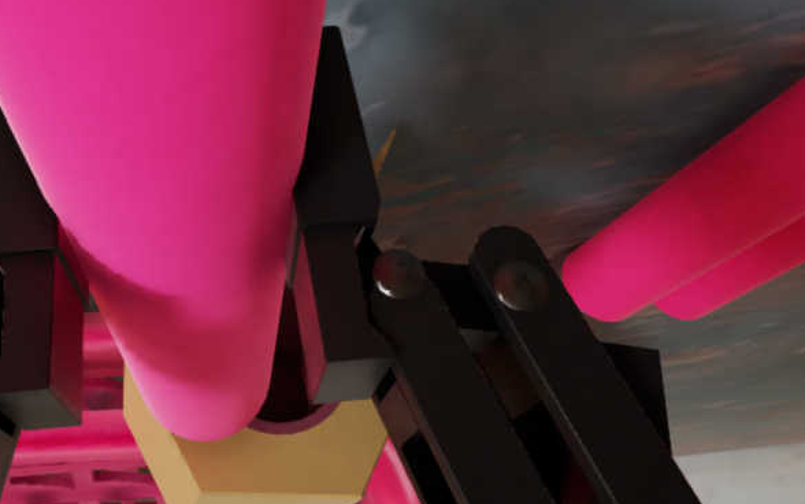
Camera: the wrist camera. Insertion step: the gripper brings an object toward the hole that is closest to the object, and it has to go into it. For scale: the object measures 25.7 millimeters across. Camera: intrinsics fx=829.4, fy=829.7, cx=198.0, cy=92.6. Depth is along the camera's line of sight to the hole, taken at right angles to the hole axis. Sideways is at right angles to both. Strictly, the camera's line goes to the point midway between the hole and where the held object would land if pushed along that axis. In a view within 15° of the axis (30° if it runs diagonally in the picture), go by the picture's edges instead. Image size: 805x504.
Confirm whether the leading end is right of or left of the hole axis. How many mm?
Left, 11 mm

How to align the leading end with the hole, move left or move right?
Right

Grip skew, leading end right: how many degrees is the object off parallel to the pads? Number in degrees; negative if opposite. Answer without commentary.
0

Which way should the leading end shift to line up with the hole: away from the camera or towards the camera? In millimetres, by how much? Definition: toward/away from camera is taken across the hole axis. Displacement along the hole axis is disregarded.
Away, 10 mm

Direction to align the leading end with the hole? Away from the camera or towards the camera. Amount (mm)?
Away, 10 mm

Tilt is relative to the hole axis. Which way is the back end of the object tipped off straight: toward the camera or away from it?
The back end is tipped toward the camera.
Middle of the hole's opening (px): (275, 352)
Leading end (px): (204, 371)
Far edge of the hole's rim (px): (298, 295)
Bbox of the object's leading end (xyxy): [139, 306, 270, 441]
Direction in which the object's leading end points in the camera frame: [0.04, 0.52, 0.86]
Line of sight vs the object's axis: 13°
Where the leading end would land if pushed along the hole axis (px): (203, 374)
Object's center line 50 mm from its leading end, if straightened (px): (233, 276)
